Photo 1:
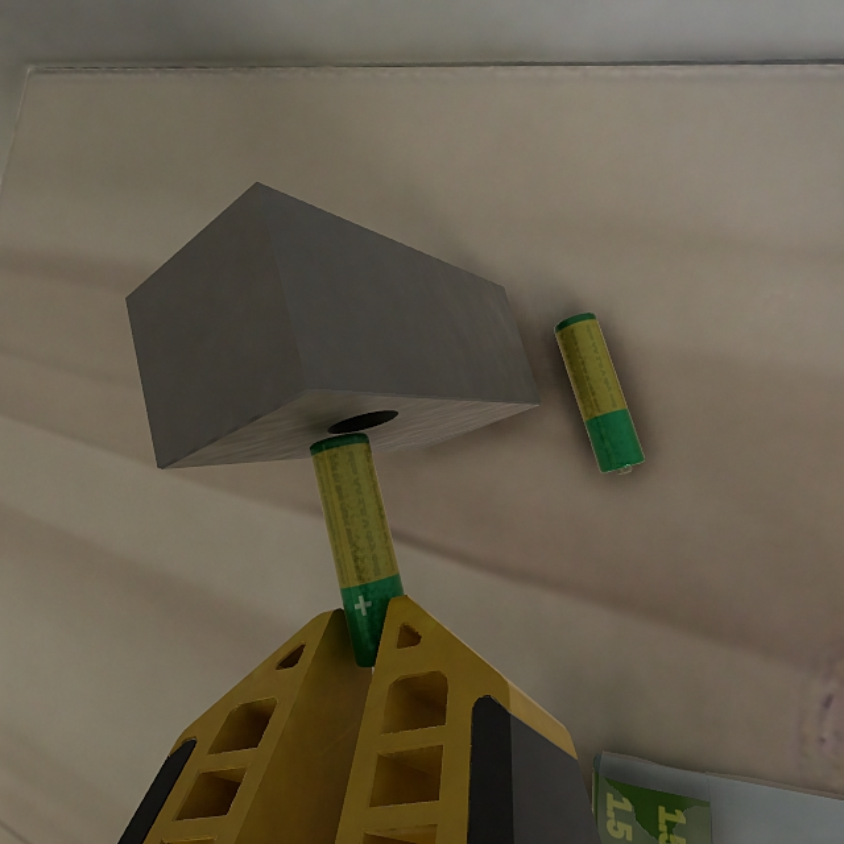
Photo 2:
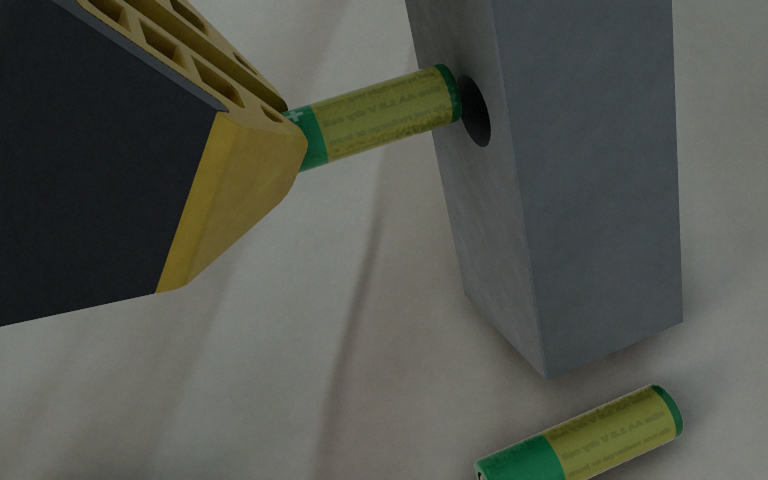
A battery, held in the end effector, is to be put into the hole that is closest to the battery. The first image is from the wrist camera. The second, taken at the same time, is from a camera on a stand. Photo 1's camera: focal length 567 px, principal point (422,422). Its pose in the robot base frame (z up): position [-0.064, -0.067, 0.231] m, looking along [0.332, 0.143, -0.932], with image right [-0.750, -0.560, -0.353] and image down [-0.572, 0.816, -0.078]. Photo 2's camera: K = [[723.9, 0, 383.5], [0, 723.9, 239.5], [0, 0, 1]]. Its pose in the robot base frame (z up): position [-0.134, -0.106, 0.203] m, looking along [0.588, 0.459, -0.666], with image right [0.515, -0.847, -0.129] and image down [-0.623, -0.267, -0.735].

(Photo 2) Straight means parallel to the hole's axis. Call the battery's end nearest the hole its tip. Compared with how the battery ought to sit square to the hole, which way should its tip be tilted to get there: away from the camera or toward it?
Away from the camera

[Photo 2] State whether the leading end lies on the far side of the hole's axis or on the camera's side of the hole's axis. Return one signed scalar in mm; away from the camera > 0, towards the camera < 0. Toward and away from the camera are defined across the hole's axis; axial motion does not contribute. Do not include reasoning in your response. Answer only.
3.2

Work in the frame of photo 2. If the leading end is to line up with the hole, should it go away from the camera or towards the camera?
towards

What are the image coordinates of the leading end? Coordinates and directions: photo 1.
(337,437)

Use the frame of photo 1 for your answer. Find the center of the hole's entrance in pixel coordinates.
(363,422)

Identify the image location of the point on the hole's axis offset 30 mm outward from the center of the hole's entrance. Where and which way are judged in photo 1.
(396,550)

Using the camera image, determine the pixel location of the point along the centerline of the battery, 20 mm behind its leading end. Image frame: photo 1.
(357,524)

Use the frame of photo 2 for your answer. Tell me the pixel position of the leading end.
(452,91)

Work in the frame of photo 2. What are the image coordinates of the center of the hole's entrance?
(472,111)

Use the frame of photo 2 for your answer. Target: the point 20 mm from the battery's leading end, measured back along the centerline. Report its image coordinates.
(370,117)

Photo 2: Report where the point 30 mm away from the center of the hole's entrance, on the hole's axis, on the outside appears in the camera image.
(348,153)

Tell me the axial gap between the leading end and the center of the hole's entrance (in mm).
2.0 mm

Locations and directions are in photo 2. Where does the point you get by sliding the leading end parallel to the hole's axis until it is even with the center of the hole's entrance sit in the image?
(460,88)

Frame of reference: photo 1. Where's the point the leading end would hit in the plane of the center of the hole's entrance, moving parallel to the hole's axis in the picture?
(335,429)
